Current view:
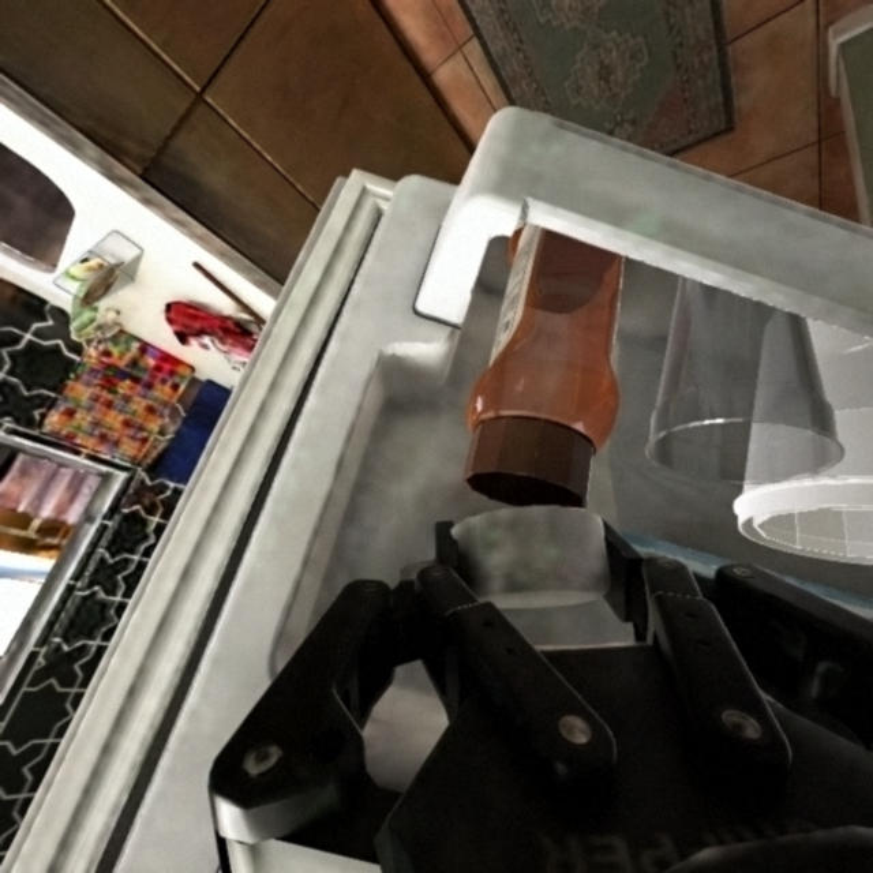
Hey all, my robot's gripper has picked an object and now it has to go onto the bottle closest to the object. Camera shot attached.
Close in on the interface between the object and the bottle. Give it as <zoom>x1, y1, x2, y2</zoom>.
<zoom>410, 430, 640, 660</zoom>
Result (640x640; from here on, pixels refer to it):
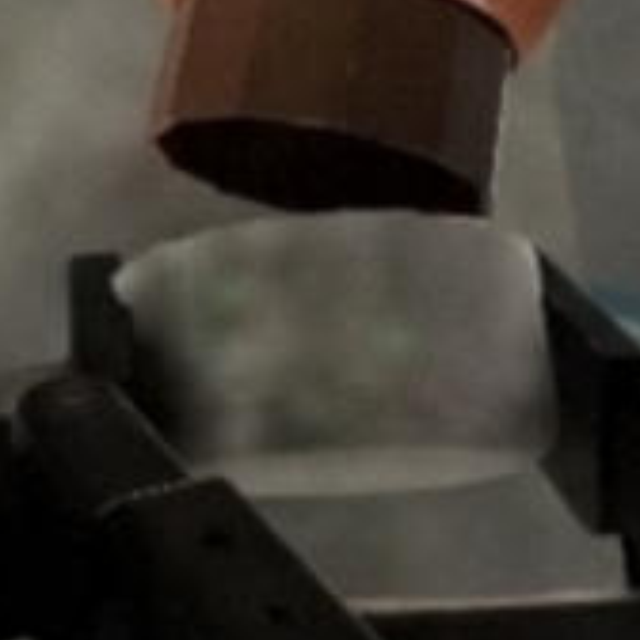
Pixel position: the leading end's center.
(316,278)
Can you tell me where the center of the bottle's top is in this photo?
(311,177)
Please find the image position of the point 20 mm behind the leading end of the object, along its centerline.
(337,438)
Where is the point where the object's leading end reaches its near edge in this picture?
(323,209)
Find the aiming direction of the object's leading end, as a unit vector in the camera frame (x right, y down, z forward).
[-0.02, -0.87, 0.49]
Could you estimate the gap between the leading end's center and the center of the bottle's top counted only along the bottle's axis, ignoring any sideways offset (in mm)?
14 mm
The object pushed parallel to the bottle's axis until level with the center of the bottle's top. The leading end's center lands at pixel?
(334,176)
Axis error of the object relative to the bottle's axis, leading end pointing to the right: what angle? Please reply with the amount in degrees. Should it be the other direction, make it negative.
-16
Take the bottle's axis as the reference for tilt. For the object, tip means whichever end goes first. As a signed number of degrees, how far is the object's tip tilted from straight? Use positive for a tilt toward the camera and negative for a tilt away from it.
-6°
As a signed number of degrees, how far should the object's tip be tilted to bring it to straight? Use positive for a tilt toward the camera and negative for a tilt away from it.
+6°
